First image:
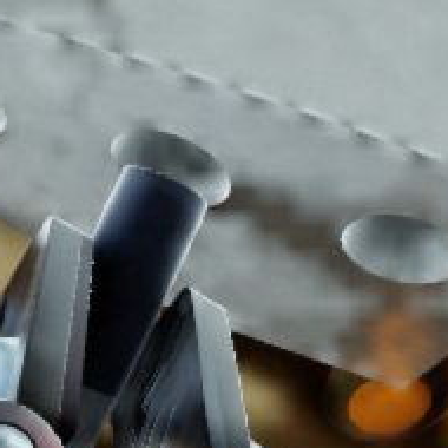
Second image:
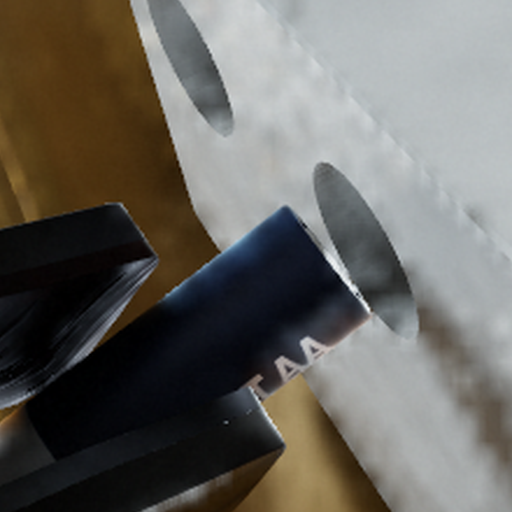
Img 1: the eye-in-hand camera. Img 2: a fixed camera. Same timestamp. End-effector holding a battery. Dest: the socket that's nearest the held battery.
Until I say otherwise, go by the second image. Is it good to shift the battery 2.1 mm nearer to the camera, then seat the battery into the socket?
No. That move goes the wrong way. Swing the battery's tail end 9° toward the top of the picture and 16° nearer to the camera, pivoting on its leading end. Move the battery 2.1 mm further from the camera. Then slide it straight in.
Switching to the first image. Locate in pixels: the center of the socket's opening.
(169, 170)
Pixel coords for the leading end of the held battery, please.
(167, 184)
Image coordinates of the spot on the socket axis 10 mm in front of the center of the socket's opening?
(147, 222)
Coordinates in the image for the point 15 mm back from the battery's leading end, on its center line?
(125, 273)
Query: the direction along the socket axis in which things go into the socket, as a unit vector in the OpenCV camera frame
[0.40, -0.80, 0.46]
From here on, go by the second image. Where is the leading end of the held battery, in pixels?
(332, 258)
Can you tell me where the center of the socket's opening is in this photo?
(364, 251)
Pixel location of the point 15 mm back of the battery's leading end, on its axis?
(211, 351)
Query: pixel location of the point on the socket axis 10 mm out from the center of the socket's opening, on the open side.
(278, 297)
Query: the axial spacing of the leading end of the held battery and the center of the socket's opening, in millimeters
3.8
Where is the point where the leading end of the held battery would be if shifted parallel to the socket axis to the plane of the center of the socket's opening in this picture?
(365, 240)
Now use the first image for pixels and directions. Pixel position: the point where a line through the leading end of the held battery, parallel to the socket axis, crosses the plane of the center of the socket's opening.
(175, 165)
